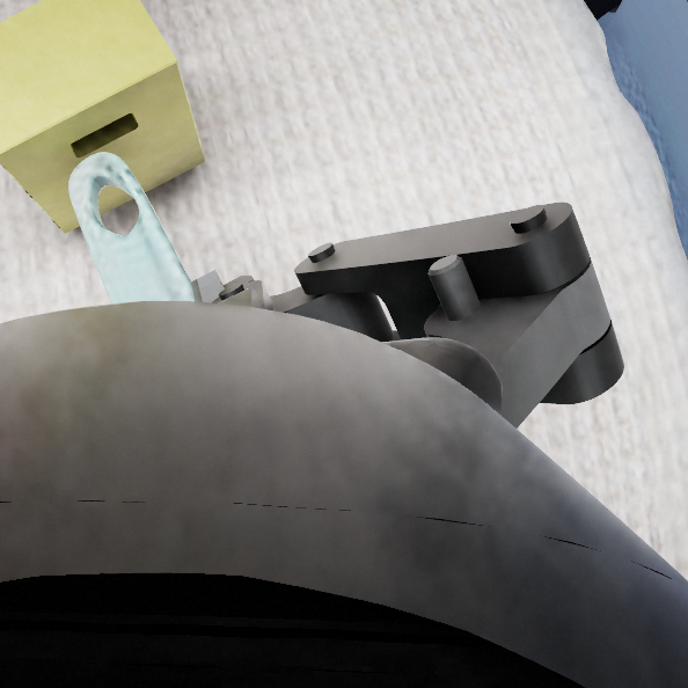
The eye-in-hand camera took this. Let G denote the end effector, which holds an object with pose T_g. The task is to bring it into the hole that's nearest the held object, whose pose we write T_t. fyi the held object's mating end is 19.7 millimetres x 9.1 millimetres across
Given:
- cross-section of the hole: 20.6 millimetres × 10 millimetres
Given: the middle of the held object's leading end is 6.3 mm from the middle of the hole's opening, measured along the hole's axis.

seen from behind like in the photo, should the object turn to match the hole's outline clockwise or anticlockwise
clockwise
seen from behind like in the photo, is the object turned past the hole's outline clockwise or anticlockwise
anticlockwise
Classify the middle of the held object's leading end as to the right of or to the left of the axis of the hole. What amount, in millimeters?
left, 6 mm
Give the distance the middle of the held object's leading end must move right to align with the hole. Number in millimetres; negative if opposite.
6
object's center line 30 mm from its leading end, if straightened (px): (135, 250)
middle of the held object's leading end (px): (92, 161)
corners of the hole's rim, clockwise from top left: (68, 145), (132, 111), (139, 127), (77, 159)
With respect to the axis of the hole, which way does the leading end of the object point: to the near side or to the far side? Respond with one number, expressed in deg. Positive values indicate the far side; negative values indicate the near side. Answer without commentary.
1
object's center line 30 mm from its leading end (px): (133, 250)
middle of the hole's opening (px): (104, 135)
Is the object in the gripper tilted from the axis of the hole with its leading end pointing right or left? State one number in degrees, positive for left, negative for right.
-1
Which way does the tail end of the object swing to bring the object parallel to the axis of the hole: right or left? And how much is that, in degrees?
right, 1°
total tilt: 1°
